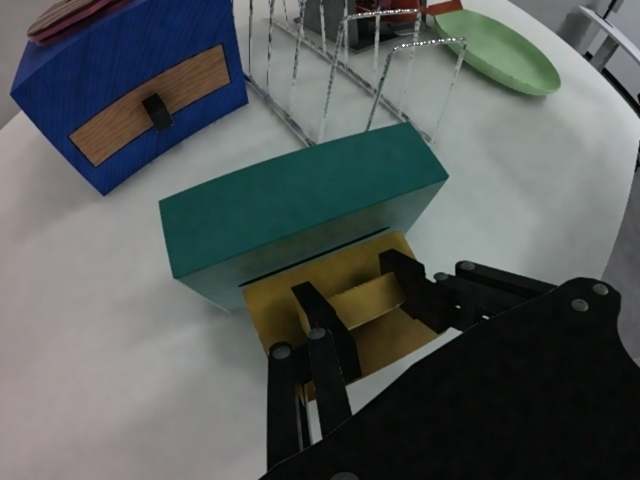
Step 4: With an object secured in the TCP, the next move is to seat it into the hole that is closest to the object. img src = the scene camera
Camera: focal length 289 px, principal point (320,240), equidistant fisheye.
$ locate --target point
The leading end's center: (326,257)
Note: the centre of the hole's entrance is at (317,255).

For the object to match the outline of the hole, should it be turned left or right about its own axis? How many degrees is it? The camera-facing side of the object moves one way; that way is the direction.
3.9 deg left

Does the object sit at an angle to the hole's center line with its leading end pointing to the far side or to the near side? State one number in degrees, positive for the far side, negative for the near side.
0.9

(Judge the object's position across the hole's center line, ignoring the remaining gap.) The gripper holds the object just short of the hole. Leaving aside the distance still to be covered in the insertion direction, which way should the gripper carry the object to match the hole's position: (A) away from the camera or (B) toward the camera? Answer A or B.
A

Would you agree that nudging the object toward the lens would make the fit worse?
Yes

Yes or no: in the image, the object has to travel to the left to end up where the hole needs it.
Yes
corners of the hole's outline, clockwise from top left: (237,285), (391,225), (388,229), (239,287)
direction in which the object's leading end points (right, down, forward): [-0.40, -0.85, 0.34]
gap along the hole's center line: 4.4 mm
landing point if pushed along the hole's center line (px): (322,248)
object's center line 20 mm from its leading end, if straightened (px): (347,303)
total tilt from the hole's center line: 0.9 deg
